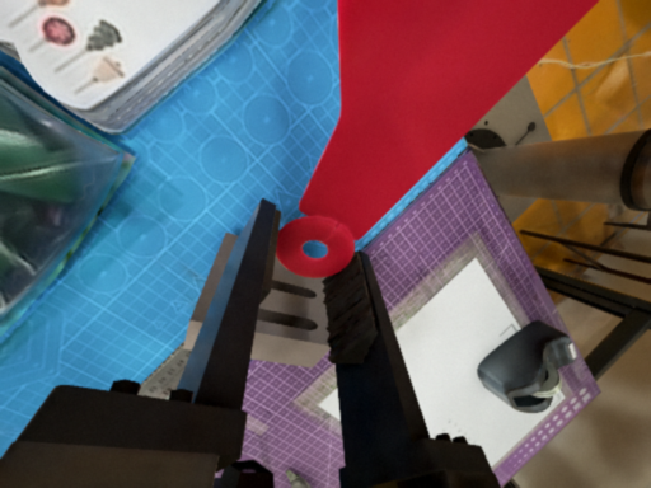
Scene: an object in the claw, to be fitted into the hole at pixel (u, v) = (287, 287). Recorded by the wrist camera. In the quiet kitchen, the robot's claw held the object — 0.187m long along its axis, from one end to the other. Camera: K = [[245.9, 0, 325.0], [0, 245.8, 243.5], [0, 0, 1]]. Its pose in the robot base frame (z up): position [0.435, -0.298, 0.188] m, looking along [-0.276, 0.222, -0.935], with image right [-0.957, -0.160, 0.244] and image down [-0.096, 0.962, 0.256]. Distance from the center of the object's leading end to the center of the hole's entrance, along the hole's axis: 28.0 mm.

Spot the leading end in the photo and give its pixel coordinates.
(300, 275)
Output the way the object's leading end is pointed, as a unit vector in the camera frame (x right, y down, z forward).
[-0.45, 0.73, 0.52]
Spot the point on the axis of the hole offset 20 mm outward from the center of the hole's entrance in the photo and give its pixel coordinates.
(298, 267)
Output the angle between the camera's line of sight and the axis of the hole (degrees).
42
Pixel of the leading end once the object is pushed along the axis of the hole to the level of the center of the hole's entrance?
(282, 305)
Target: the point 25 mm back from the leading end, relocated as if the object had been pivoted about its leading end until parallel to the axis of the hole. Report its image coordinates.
(320, 241)
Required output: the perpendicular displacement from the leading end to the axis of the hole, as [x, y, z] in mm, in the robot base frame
[-3.3, -5.7, -12.2]
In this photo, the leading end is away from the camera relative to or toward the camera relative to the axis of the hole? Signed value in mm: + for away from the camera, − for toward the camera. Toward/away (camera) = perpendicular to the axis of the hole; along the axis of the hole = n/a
-13.6
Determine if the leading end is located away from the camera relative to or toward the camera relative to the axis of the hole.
toward
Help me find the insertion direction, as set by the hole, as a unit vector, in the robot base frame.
[0.19, 0.87, -0.46]
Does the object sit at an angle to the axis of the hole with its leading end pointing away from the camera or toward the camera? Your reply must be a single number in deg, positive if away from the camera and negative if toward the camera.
-3
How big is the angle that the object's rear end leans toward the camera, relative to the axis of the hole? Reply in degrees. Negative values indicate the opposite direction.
-3
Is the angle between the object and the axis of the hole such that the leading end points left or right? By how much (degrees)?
0°
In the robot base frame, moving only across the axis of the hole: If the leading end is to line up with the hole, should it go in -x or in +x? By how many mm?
3.3 mm -x
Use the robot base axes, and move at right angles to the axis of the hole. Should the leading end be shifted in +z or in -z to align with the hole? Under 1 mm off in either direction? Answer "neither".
-z
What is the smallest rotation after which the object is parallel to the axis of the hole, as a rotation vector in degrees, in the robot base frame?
[-3, 1, 1]
